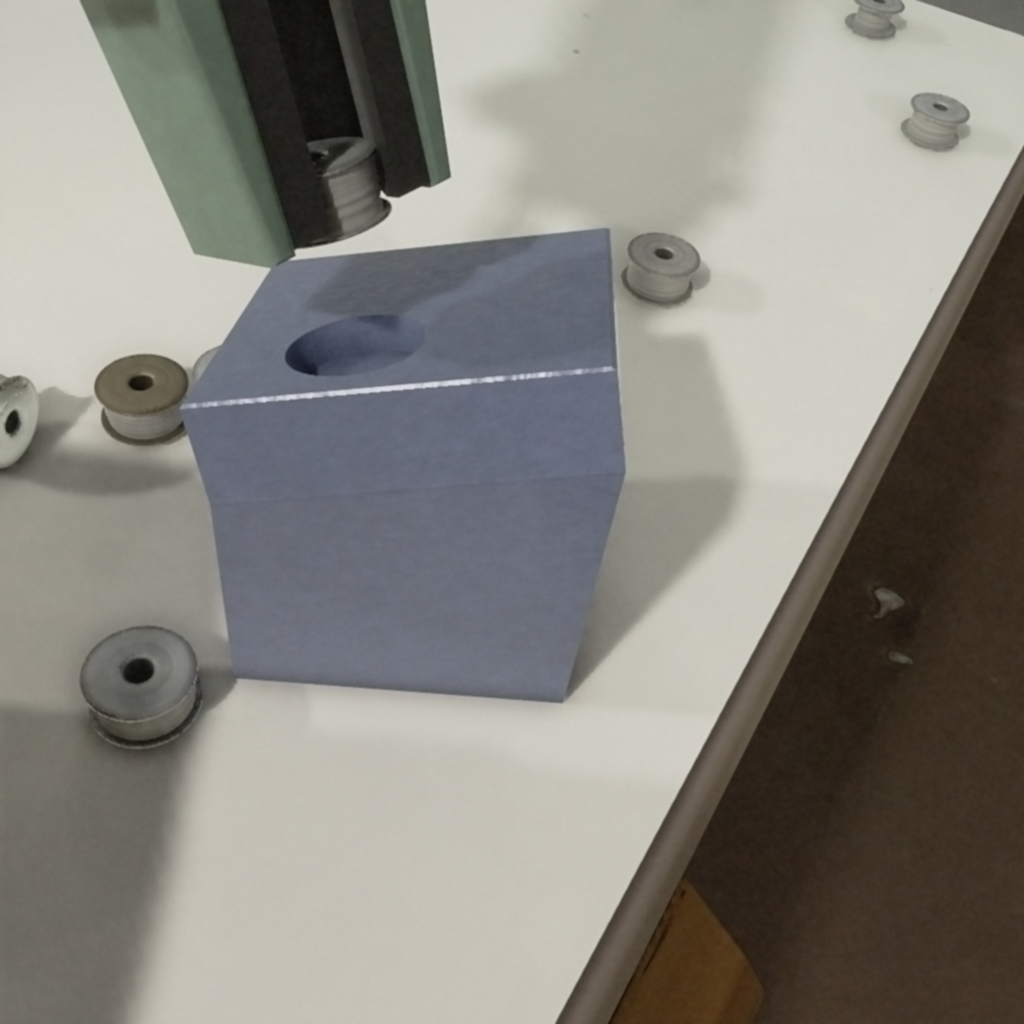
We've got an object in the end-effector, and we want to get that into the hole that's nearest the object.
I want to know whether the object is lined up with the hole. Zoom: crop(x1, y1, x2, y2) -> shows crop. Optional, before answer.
crop(240, 150, 520, 430)
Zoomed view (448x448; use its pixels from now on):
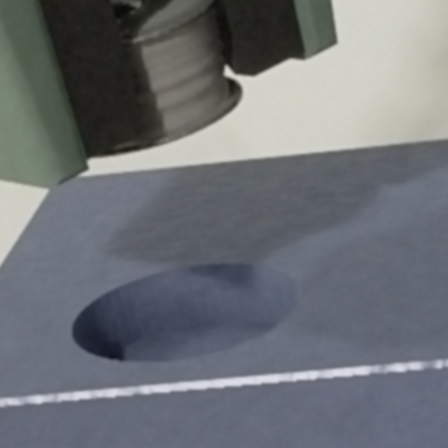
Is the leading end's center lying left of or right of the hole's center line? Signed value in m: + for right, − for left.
-0.0004
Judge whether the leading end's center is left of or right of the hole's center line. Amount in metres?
Left, 0.0004 m
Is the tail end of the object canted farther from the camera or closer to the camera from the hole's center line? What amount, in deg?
0°
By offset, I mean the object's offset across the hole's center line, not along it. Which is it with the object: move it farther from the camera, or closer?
Move it closer to the camera, 1.8 mm.
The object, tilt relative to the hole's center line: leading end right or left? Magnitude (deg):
Right, 4°
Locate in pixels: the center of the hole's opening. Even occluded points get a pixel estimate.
(186, 310)
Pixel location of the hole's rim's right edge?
(299, 287)
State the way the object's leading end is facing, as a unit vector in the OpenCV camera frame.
[0.19, 0.82, 0.54]
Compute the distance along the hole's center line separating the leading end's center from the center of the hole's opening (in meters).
0.0204 m
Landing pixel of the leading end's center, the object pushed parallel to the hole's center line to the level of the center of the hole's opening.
(181, 304)
